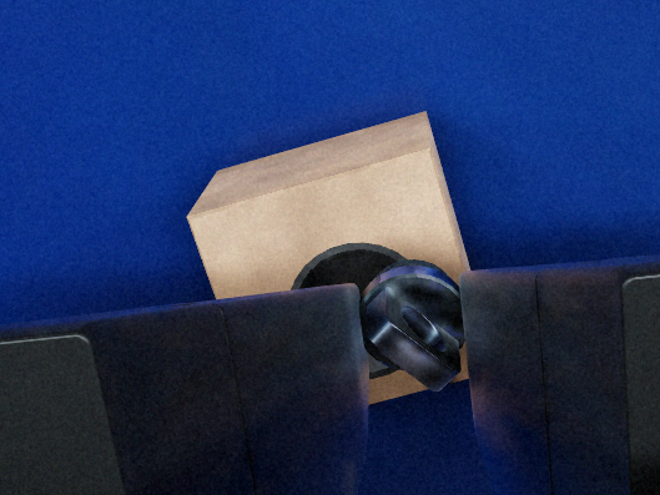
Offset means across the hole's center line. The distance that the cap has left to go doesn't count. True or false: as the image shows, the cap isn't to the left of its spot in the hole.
True
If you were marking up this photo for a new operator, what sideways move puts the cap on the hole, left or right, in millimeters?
Left, 6.2 mm
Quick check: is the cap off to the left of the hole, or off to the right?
It's off to the right.
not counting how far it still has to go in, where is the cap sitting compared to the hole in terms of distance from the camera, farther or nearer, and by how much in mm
nearer, 6.8 mm
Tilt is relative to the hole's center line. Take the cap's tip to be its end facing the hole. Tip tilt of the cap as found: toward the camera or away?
As found, the tip is tilted 10° toward the camera.
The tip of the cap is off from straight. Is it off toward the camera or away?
toward
